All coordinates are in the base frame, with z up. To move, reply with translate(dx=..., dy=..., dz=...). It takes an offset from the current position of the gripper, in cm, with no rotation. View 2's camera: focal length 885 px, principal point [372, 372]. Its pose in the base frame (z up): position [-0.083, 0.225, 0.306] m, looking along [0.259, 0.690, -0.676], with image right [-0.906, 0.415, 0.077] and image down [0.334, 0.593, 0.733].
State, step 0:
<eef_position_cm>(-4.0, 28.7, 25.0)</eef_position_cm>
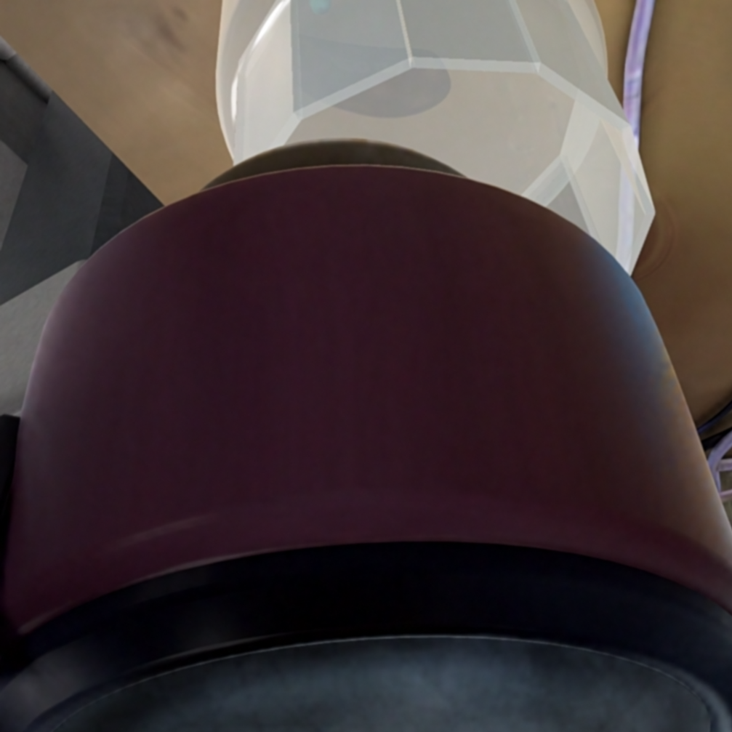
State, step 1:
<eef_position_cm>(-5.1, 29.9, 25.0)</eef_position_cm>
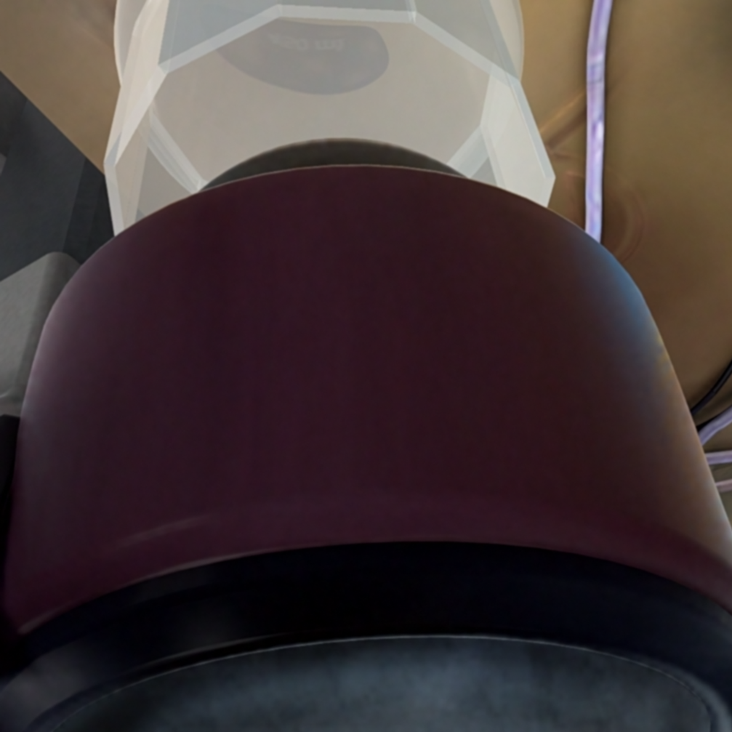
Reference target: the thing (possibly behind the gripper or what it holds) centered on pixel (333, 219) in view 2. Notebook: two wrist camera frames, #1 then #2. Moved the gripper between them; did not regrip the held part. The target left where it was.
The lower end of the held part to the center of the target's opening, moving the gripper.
translate(dx=-0.1, dy=-0.3, dz=-0.9)
